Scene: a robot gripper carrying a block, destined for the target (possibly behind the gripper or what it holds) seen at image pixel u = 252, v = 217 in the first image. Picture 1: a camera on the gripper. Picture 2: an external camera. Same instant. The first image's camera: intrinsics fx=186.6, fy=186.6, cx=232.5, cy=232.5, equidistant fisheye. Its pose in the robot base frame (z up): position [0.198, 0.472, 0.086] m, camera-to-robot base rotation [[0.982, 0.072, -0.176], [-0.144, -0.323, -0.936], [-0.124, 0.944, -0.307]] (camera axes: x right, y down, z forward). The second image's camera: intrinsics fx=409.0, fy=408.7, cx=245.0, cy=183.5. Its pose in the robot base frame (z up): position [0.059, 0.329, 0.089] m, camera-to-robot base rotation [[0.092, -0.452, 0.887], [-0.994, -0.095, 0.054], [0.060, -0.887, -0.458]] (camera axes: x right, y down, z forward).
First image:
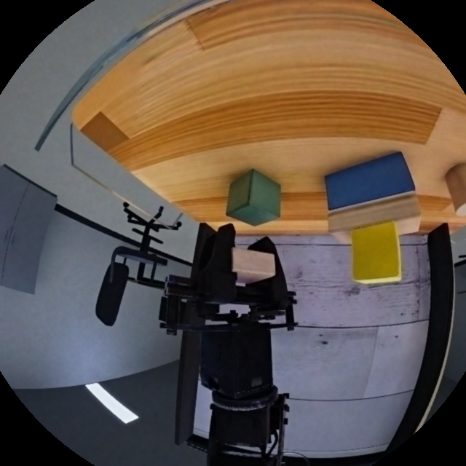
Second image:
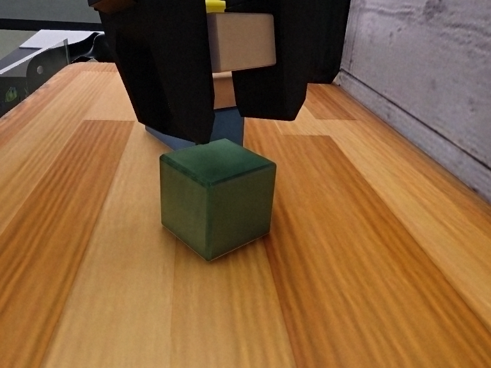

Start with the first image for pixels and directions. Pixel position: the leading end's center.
(243, 257)
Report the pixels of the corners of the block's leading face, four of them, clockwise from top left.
(215, 260), (232, 246), (274, 253), (252, 266)
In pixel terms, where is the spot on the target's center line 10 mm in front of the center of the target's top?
(251, 229)
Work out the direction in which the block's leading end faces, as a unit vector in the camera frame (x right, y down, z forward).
[0.00, -0.89, 0.46]
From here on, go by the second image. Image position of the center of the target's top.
(218, 158)
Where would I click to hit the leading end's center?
(216, 69)
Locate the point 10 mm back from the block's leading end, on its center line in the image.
(213, 35)
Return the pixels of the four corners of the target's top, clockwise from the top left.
(157, 153), (225, 136), (279, 162), (209, 186)
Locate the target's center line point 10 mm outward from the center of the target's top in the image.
(219, 130)
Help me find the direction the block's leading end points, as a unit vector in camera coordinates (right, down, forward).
[0.07, 0.95, 0.31]
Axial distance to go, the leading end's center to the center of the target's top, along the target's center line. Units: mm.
30.5 mm
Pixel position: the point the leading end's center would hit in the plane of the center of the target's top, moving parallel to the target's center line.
(214, 161)
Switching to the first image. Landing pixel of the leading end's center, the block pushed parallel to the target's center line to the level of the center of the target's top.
(248, 216)
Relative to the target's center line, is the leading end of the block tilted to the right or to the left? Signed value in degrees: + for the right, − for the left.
-7
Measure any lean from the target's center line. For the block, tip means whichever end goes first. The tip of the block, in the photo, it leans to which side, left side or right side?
left
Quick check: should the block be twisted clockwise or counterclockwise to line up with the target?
clockwise
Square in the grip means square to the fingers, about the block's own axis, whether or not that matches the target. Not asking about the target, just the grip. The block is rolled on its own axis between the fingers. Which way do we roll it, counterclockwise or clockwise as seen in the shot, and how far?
Clockwise, 9°
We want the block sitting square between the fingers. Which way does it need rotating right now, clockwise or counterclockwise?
It needs rotating clockwise, by 9°.
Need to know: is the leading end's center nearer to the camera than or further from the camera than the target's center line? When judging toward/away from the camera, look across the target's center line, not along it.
nearer
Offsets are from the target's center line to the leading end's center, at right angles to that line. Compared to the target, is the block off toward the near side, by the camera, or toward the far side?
Toward the near side, 0.7 mm.
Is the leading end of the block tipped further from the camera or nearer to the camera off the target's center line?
further
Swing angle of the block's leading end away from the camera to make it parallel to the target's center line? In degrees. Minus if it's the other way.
-9
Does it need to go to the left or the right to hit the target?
right
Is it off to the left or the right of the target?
left
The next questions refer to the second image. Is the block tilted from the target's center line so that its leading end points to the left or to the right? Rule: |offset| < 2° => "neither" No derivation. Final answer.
right
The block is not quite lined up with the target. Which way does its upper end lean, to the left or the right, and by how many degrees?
To the left, 7°
